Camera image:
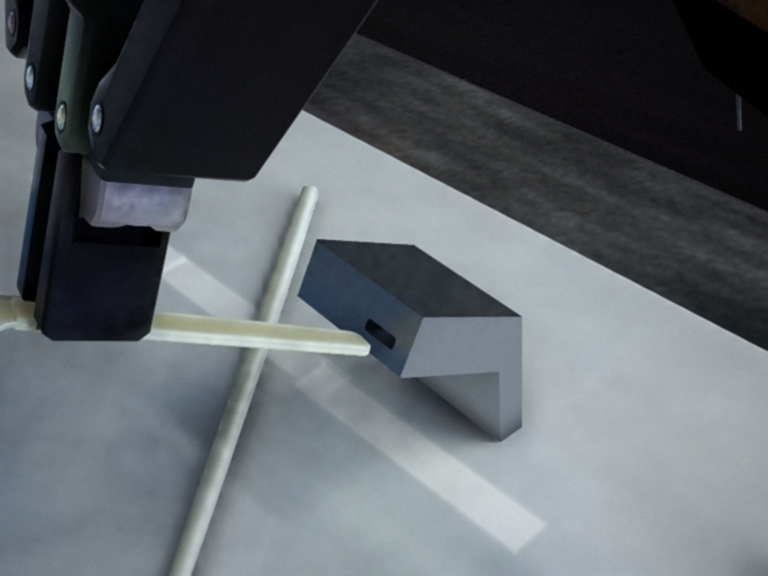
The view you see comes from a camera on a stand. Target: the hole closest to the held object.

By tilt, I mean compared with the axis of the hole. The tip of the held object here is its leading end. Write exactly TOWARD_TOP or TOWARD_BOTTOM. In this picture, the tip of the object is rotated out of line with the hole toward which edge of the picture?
TOWARD_BOTTOM
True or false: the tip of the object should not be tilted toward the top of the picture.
False
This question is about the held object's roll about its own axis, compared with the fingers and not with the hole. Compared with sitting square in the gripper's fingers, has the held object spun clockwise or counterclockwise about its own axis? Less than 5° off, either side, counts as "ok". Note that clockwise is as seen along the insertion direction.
ok
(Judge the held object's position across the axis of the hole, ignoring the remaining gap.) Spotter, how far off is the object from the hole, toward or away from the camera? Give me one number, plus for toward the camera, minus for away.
-1.2 mm
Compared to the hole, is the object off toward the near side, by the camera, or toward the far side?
Toward the far side, 1.2 mm.
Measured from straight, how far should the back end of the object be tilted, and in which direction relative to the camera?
10°, toward the camera
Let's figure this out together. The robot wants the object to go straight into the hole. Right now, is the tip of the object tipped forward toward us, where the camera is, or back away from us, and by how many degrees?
Forward toward us, 10 degrees.
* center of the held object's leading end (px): [364, 344]
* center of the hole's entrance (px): [380, 333]
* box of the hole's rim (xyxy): [365, 318, 395, 349]
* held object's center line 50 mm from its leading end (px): [167, 325]
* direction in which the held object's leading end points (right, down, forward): [0.82, 0.10, 0.56]
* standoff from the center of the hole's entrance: 4.1 mm
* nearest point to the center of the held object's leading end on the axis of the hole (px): [367, 334]
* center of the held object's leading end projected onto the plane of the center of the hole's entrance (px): [376, 343]
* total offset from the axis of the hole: 2.6 mm
